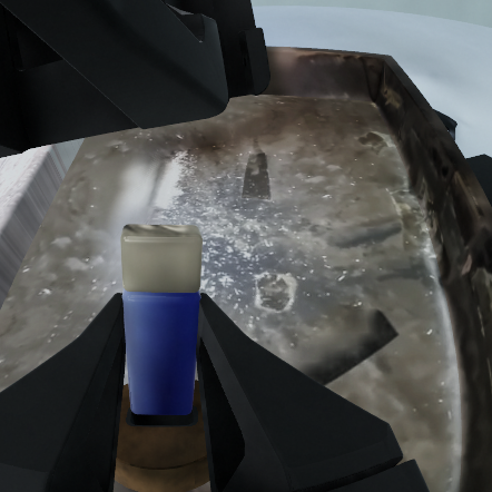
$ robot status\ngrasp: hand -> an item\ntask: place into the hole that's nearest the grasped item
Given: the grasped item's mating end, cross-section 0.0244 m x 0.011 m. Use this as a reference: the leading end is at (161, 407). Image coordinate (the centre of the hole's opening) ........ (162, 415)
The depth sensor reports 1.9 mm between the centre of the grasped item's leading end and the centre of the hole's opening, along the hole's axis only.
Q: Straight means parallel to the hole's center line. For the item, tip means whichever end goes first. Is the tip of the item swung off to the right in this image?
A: No.
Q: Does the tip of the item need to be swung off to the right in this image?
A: Yes.
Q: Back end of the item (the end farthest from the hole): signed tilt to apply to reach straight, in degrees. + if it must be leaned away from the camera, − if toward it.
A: 9°
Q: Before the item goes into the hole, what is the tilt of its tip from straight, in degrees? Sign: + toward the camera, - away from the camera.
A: -9°
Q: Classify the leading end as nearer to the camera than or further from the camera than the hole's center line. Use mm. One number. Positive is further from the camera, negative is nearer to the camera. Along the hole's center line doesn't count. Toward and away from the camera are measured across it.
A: 3
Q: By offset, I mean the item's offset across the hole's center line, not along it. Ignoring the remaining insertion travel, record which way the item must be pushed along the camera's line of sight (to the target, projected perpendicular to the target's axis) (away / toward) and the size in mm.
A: Toward, 3 mm
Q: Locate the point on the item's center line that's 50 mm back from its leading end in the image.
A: (163, 313)
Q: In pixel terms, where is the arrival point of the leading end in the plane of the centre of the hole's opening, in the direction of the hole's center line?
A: (161, 410)
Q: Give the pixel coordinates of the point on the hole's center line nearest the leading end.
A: (161, 412)
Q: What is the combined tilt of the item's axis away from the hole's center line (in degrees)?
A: 10 degrees
